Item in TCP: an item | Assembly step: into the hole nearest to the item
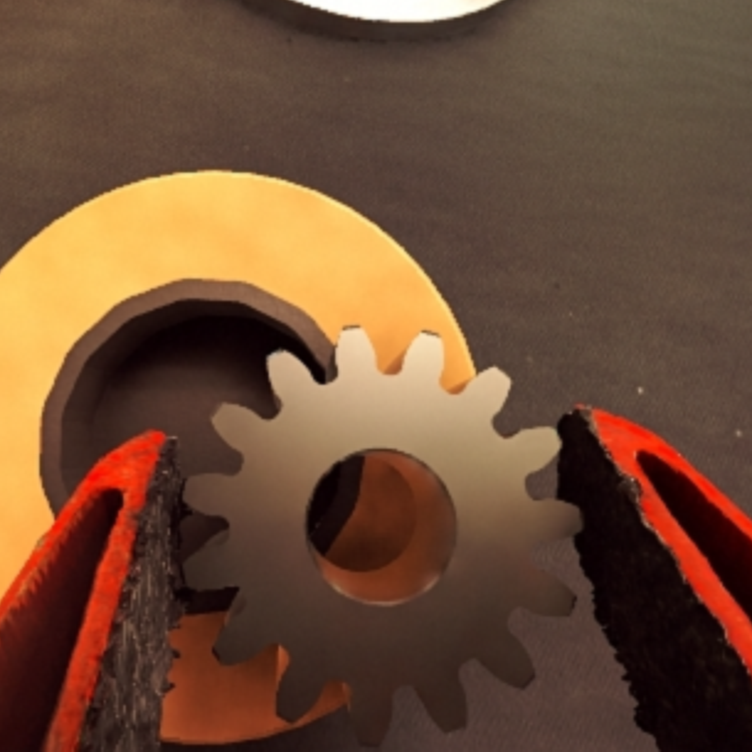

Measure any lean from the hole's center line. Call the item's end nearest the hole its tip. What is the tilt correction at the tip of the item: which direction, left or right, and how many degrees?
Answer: Right, 5°
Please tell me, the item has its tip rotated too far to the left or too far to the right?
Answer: Too far to the left.
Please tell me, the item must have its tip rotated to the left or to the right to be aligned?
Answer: To the right.
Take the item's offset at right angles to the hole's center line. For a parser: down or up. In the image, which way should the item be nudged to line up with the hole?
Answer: up
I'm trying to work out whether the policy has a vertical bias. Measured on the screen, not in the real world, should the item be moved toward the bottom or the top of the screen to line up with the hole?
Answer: Top
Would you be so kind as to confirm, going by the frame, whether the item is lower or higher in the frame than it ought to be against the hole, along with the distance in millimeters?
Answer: Lower, 9.7 mm
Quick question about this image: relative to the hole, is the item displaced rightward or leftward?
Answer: It's displaced rightward.
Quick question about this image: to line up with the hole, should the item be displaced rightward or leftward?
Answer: It should be displaced leftward.
